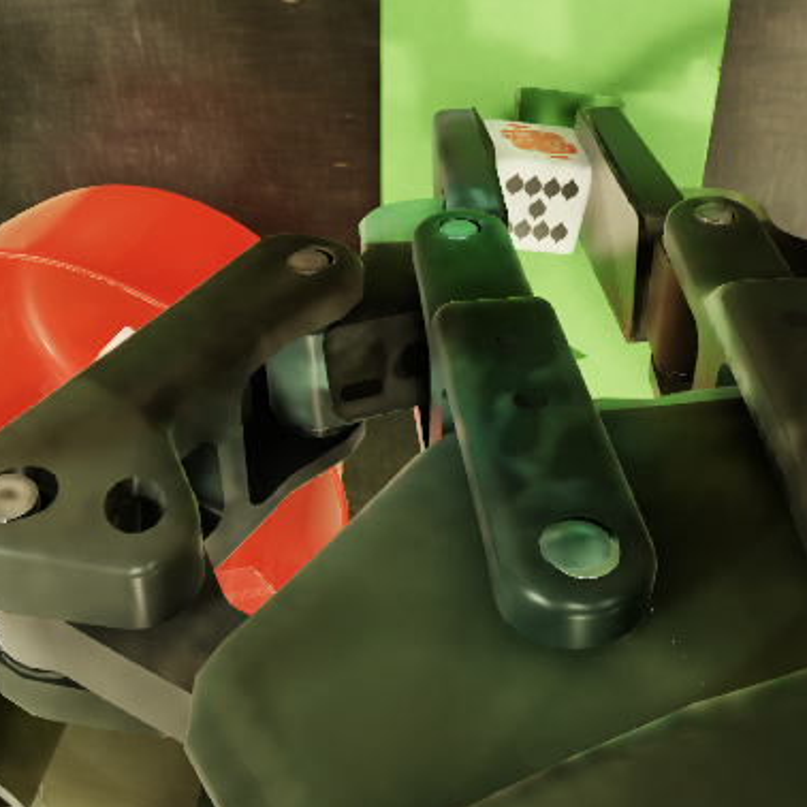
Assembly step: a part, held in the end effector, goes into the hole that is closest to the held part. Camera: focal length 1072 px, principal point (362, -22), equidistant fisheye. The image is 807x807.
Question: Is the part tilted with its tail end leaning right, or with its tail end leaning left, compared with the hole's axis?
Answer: Right

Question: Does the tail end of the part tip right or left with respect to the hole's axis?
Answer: Right

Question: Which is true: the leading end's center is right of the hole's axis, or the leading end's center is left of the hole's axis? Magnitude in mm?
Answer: 6.6 mm left

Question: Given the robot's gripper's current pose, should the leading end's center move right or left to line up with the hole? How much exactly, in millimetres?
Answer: 6.6 mm right

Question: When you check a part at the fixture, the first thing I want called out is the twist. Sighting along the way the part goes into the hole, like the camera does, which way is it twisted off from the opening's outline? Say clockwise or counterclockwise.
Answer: clockwise

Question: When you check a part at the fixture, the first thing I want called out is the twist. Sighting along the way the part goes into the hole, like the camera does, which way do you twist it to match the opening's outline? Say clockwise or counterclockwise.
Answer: counterclockwise

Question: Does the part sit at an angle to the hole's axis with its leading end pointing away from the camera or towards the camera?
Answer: Away

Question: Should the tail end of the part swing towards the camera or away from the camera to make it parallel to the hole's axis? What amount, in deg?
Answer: 10° away

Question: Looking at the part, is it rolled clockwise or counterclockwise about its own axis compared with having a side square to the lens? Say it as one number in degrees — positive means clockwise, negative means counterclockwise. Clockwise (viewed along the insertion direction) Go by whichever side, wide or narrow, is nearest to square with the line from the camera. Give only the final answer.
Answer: 29

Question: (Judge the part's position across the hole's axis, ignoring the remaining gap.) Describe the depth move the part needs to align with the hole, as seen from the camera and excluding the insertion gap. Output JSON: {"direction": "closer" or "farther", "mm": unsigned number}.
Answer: {"direction": "closer", "mm": 3.4}

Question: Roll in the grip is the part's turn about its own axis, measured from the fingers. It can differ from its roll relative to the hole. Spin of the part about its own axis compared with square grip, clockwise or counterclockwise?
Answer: Clockwise
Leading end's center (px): (519, 164)
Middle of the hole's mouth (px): (565, 139)
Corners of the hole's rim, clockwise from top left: (514, 85), (625, 97), (613, 190), (508, 177)
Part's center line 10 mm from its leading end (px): (529, 191)
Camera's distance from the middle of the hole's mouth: 18.3 cm
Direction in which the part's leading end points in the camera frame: [-0.03, -0.27, 0.96]
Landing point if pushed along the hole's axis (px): (524, 147)
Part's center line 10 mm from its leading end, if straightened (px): (510, 197)
